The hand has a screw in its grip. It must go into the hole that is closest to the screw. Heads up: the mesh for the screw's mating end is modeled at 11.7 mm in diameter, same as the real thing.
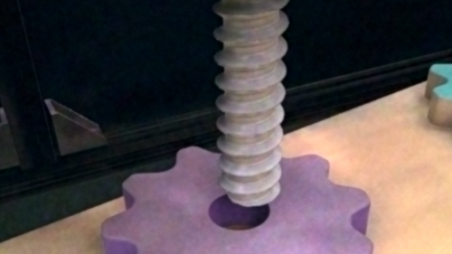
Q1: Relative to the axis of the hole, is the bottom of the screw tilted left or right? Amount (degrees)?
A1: Left, 0.9°
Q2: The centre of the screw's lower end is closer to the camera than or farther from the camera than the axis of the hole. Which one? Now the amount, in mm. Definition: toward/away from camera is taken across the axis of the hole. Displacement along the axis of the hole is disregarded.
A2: Closer, 1.4 mm
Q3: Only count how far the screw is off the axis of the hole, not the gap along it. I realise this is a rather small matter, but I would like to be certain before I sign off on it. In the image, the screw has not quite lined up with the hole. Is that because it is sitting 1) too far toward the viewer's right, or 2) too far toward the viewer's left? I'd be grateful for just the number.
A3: 1
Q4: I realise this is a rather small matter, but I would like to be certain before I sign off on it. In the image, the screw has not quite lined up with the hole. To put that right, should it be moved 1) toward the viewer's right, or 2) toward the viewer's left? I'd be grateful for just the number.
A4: 2
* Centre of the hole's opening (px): (239, 209)
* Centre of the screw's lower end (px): (251, 190)
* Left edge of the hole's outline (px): (208, 210)
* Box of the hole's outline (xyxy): [208, 191, 269, 229]
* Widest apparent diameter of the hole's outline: 61 px
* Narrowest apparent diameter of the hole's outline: 38 px
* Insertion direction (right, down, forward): [0.00, 0.80, 0.60]
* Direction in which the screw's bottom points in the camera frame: [-0.01, 0.80, 0.60]
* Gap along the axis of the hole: 5.8 mm
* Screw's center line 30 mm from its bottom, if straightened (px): (250, 37)
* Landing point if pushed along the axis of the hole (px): (251, 214)
